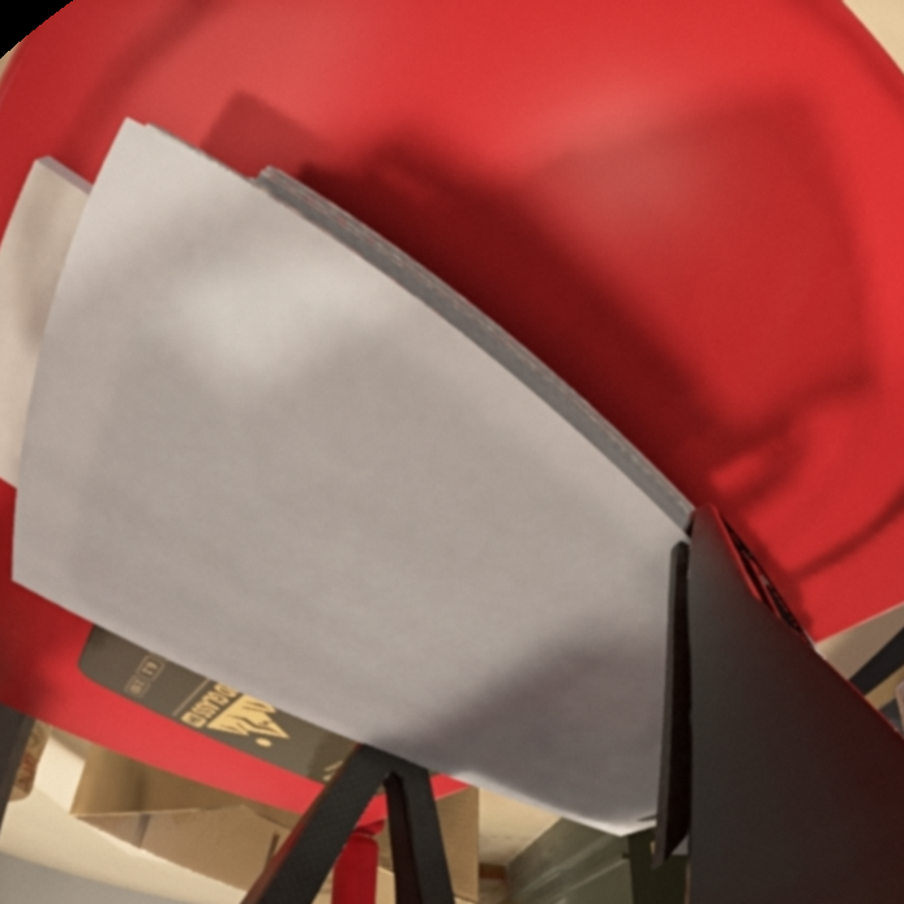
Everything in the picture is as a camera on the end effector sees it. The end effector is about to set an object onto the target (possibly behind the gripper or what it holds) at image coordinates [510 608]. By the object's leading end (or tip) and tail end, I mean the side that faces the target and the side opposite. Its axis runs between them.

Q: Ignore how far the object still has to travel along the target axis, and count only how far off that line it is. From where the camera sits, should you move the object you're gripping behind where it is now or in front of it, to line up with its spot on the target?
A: Behind

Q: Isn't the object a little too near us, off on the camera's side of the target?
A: Yes

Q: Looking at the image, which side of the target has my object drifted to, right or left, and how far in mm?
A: Right, 0.7 mm

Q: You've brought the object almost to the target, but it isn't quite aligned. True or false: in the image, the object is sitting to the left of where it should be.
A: False
